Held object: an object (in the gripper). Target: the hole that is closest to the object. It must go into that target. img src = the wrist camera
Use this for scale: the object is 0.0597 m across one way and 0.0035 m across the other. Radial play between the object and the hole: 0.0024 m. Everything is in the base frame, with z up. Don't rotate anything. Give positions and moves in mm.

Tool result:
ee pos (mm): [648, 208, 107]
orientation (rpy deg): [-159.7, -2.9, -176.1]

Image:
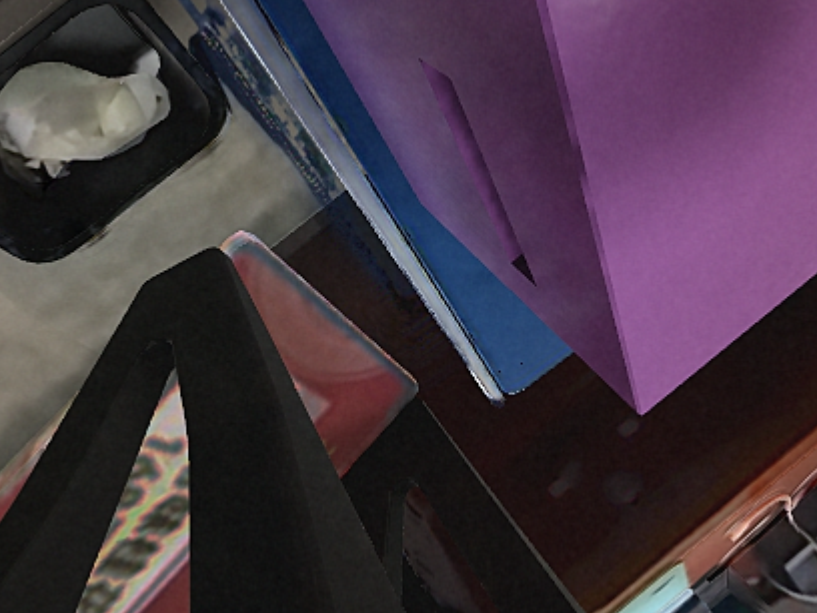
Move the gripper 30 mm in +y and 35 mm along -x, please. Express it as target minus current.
[-35, 30, 0]
